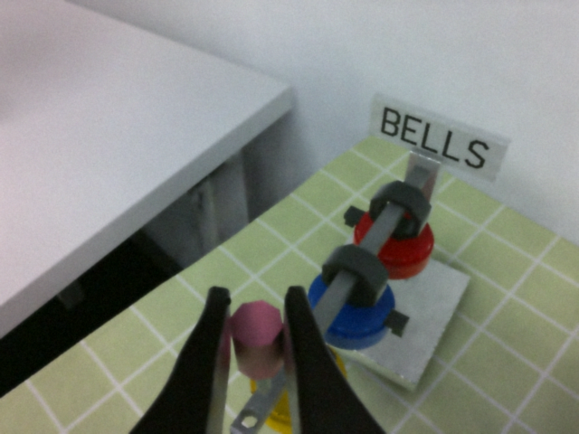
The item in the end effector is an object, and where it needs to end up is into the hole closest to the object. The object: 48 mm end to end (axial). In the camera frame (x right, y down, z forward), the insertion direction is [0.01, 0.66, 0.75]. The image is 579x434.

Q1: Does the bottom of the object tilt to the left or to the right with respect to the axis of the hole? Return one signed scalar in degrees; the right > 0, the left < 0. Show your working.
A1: Bottom at (264, 392)
30 mm back along its center line: (259, 352)
If it were straight, that would be at (260, 352)
The difference has a component of 0.8 px to the left
At about 3.18 px/mm, that's 0.8 / 3.18 = 0.3 mm
Its upper end leans asin(0.3 / 30) = 1° that way, so its bottom points to the right
So: 1
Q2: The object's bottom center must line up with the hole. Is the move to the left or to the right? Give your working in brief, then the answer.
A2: Bottom at (264, 392), hole at (248, 418)
Gap along the axis ≈ 24.2 mm
Pushed straight in, it lands at (266, 417)
Its miss has a component of 17.7 px to the right
Scale that way ≈ 2.58 px/mm
Offset = 17.7 / 2.58 = 6.9 mm
So: left
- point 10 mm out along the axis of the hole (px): (247, 408)
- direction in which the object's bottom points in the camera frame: [0.01, 0.66, 0.75]
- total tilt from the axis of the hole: 1 deg
